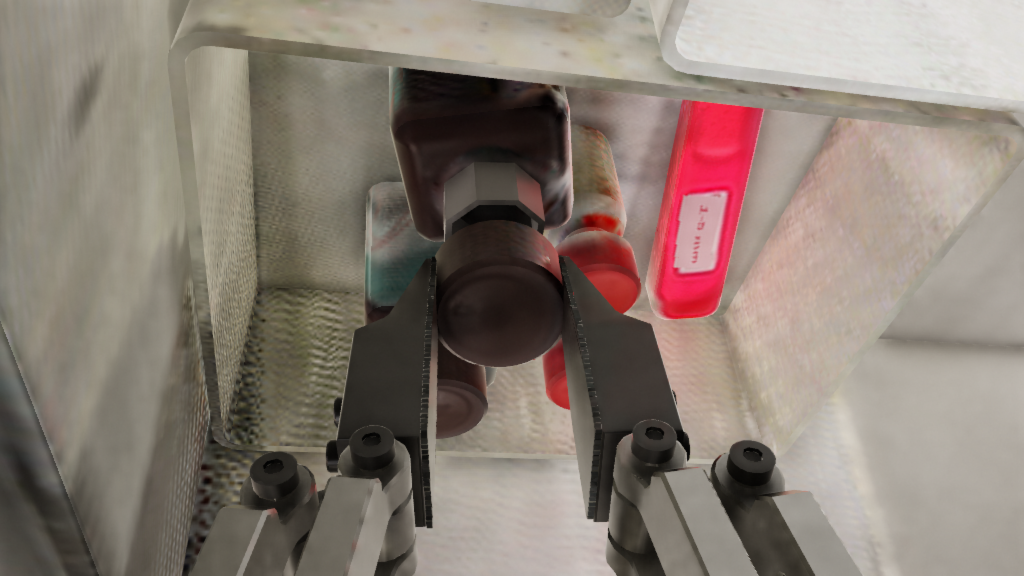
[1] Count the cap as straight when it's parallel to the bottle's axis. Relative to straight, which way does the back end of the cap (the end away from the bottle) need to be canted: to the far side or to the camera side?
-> Far side
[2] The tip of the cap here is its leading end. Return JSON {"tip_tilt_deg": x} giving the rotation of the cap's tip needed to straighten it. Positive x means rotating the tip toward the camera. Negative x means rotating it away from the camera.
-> {"tip_tilt_deg": 14}
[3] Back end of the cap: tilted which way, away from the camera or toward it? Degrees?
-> Toward the camera, 14°
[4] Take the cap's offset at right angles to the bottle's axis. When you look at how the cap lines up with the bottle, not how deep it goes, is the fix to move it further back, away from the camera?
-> No
